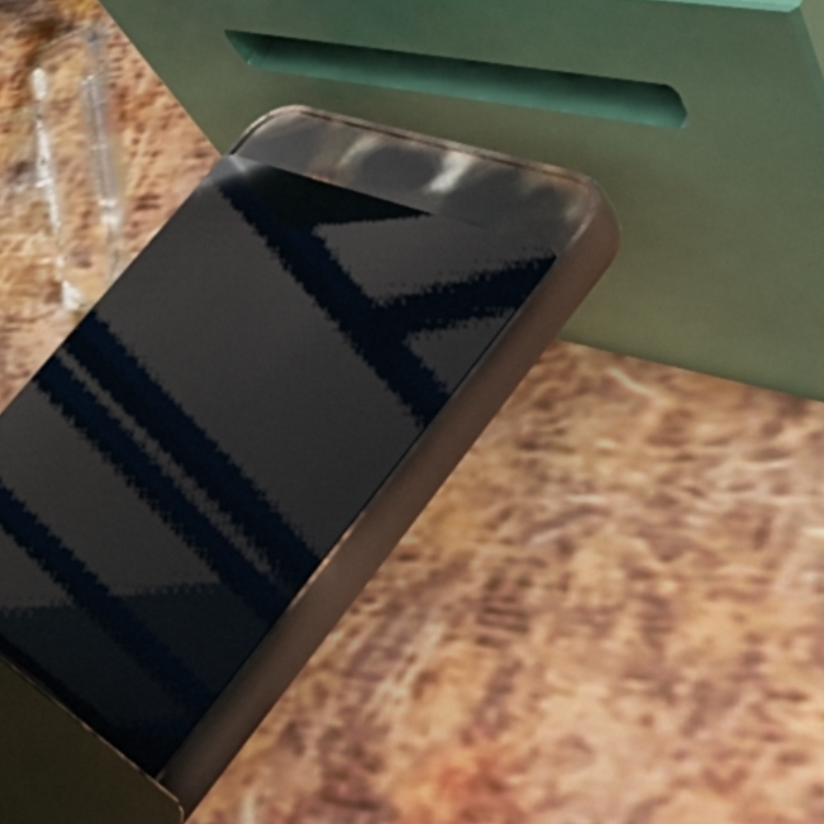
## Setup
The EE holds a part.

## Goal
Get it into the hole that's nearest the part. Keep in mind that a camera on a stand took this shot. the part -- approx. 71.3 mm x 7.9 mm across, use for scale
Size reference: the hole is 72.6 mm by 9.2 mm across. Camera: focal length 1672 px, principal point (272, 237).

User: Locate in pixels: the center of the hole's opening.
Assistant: (438, 75)
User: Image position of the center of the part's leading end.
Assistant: (440, 150)
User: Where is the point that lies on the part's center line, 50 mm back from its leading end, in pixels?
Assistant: (207, 435)
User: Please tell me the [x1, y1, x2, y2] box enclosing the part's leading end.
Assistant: [290, 103, 623, 206]
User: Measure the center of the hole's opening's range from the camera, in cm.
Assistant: 22.9 cm
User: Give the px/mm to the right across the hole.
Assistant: 7.4
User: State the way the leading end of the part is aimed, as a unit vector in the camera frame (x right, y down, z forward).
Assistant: [0.62, -0.74, 0.26]
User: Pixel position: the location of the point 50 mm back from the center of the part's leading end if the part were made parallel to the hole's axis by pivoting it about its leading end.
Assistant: (271, 471)
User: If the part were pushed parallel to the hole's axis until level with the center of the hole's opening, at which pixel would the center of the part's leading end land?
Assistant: (467, 100)
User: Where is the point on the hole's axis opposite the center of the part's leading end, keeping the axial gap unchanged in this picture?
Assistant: (410, 126)
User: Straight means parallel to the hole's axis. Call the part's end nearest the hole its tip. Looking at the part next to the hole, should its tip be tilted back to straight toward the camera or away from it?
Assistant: Its tip should be tilted back away from the camera.
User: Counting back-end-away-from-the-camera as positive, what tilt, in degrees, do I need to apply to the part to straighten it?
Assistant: -4 degrees
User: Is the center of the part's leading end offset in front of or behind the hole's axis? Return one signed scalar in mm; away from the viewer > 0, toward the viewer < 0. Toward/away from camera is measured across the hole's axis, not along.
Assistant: 2.4
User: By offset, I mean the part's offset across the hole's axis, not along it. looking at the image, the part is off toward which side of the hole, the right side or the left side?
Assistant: the right side
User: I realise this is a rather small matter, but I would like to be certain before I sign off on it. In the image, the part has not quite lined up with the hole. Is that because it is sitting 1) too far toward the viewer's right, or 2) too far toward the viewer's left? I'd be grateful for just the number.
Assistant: 1
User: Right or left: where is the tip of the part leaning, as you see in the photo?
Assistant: right
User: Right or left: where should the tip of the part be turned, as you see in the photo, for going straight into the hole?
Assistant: left
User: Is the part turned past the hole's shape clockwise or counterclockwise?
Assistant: counterclockwise
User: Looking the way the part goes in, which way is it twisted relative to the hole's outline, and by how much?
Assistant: Counterclockwise, 11°
